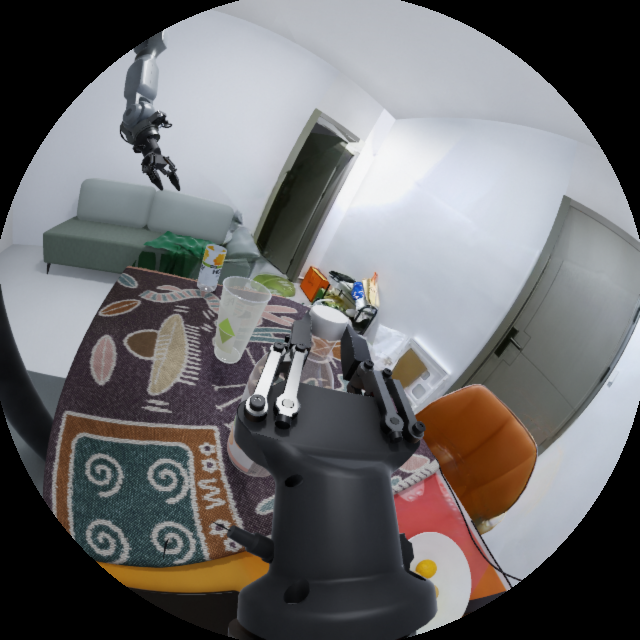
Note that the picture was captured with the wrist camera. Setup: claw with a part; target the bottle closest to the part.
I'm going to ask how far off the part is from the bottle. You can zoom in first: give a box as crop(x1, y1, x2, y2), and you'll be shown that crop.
crop(270, 290, 370, 390)
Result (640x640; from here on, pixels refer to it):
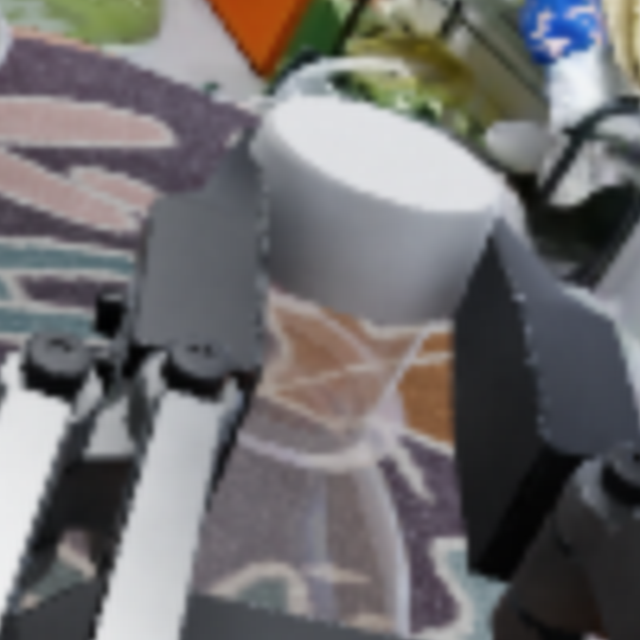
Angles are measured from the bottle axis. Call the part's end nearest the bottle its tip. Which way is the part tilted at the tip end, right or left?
Right
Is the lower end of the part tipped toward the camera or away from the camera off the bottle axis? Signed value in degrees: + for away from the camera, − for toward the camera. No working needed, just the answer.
-1
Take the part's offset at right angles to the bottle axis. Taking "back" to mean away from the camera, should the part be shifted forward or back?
forward
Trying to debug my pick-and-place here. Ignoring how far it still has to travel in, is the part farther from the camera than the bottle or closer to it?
Farther
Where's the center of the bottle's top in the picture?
x=285, y=360
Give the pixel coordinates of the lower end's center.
x=345, y=255
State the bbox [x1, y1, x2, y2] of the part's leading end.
[226, 192, 461, 324]
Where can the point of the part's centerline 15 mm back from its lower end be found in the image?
x=384, y=154
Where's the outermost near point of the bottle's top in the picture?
x=248, y=428
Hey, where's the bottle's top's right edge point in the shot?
x=406, y=427
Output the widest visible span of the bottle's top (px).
275 px
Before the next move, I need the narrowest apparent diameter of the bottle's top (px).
141 px
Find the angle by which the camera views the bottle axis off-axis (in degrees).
59°
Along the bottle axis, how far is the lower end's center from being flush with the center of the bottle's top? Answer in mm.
16.5 mm
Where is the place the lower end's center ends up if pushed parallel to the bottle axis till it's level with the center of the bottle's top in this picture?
x=292, y=350
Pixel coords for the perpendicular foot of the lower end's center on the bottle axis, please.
x=339, y=264
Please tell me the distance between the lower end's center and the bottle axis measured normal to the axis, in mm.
3.2 mm
